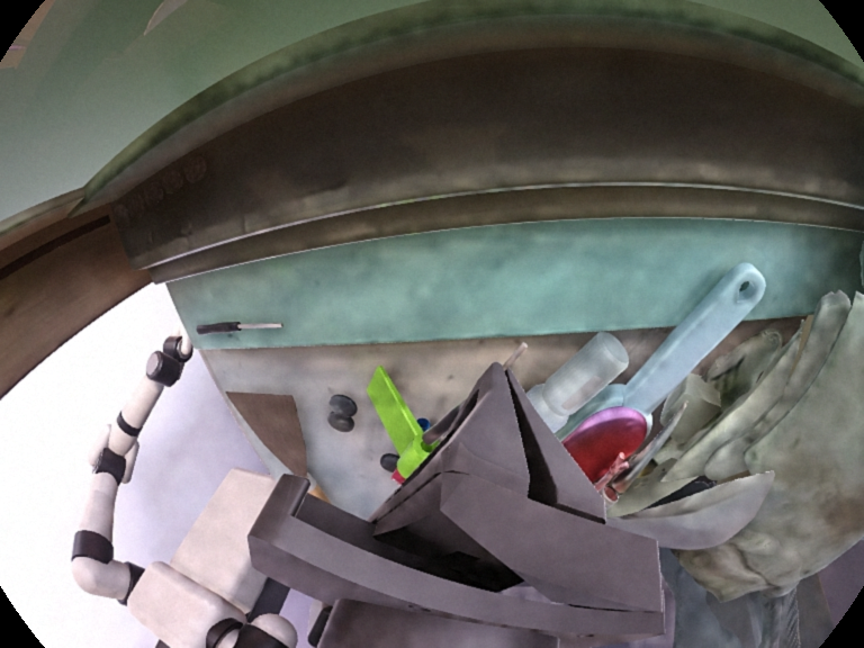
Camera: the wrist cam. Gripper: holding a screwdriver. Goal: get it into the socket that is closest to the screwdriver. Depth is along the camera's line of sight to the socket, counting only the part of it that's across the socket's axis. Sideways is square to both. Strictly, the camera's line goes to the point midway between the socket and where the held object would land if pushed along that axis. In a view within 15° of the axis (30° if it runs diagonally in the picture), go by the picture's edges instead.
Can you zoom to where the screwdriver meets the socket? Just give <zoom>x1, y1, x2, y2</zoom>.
<zoom>350, 370, 470, 490</zoom>
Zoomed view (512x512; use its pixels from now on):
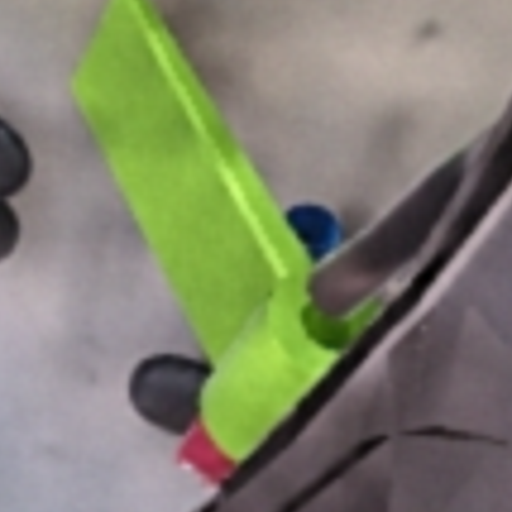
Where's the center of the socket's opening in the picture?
(332, 325)
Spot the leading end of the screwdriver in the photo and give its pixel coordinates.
(332, 292)
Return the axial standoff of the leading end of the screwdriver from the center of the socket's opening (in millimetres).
9.5 mm
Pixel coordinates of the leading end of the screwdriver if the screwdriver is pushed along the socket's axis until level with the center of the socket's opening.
(301, 332)
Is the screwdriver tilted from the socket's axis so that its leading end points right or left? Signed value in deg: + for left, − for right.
12
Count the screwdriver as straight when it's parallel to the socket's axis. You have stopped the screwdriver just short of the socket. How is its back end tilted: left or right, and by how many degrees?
Right, 12°
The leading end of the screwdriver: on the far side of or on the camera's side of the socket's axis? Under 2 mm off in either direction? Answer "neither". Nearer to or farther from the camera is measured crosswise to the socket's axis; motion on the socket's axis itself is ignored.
camera's side
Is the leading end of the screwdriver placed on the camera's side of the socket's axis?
yes
